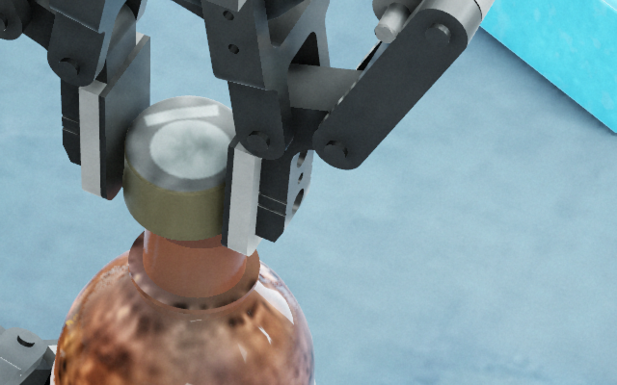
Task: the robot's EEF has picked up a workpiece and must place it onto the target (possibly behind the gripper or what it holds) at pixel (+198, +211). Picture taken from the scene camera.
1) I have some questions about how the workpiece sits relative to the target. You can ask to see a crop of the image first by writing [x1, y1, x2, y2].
[60, 80, 270, 290]
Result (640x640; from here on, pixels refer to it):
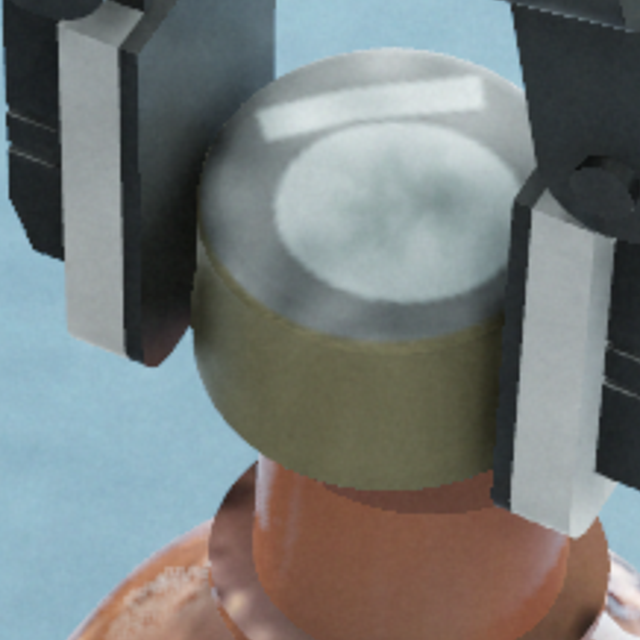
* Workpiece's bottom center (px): (391, 333)
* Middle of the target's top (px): (423, 401)
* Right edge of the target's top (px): (584, 413)
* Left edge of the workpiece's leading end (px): (193, 325)
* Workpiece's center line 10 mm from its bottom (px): (390, 253)
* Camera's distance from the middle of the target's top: 56.0 cm
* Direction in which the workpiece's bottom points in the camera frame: [-0.03, 0.61, 0.79]
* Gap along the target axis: 5.9 mm
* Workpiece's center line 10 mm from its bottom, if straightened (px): (398, 239)
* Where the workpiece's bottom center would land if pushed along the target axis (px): (387, 388)
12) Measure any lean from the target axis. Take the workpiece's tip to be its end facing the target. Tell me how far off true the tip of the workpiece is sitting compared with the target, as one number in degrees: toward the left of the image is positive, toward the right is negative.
-3°
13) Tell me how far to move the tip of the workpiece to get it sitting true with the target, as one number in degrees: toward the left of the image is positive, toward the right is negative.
3°
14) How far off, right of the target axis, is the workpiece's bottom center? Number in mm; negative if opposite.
-2.8
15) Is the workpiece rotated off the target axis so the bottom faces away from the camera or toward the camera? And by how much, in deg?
9 degrees away
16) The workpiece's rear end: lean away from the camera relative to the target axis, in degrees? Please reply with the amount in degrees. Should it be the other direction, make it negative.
-9
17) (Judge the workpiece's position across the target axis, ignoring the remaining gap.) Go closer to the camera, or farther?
Closer.
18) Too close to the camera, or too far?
Too far.
